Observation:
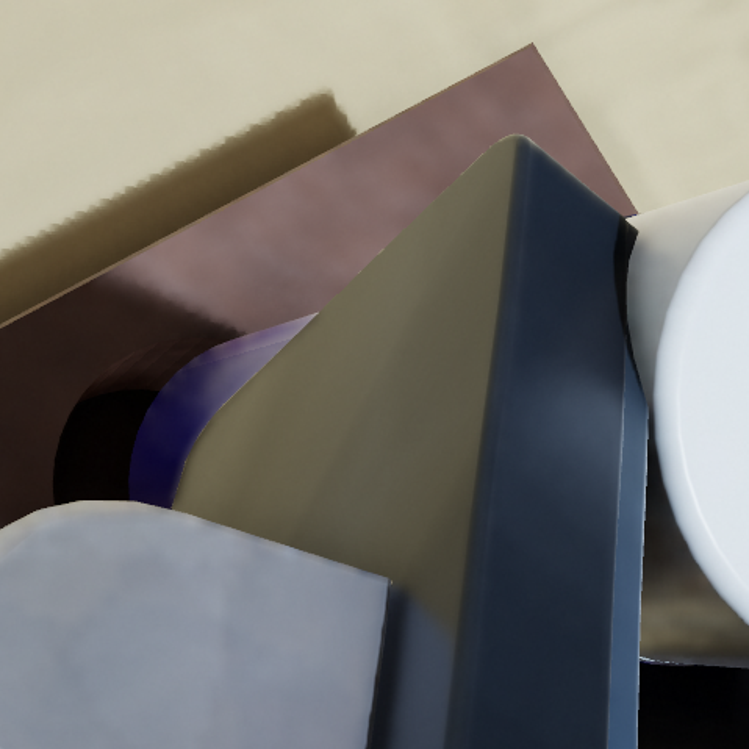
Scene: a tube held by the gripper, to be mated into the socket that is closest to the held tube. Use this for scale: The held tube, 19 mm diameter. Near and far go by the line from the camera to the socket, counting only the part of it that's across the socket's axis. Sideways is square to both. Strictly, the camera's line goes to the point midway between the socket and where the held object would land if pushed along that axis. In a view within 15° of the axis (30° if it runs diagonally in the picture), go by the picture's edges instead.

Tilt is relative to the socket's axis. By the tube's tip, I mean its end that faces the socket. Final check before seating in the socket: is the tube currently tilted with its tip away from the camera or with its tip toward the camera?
It is tilted with its tip 5° away from the camera.
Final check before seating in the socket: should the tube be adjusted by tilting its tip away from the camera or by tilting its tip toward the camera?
It should be adjusted by tilting its tip 5° toward the camera.
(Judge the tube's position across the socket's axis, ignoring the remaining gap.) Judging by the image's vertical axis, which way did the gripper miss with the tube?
Down
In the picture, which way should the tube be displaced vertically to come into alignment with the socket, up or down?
Up
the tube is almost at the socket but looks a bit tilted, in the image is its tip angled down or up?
its tip is angled up.
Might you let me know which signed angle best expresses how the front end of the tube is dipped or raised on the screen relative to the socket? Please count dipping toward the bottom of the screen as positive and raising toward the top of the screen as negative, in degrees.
-8°
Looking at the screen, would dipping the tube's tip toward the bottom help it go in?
Yes
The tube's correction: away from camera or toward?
Toward the camera.
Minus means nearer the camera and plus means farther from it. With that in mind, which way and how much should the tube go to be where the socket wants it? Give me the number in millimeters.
-1.8 mm
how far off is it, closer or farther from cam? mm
farther, 1.8 mm
